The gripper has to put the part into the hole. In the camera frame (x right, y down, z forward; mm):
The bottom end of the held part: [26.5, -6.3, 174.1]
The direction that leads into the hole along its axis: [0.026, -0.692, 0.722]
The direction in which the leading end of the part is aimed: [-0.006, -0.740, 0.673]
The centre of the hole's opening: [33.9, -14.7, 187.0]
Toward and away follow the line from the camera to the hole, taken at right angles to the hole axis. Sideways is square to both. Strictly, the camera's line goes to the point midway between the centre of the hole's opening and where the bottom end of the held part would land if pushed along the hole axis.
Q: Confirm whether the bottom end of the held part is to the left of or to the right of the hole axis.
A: Left
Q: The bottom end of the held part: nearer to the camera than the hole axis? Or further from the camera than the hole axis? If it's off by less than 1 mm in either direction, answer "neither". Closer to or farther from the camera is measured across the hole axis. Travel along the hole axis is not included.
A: Nearer
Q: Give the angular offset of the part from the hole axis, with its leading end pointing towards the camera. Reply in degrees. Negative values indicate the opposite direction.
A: 4
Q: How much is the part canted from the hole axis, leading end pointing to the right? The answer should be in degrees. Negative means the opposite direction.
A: -1
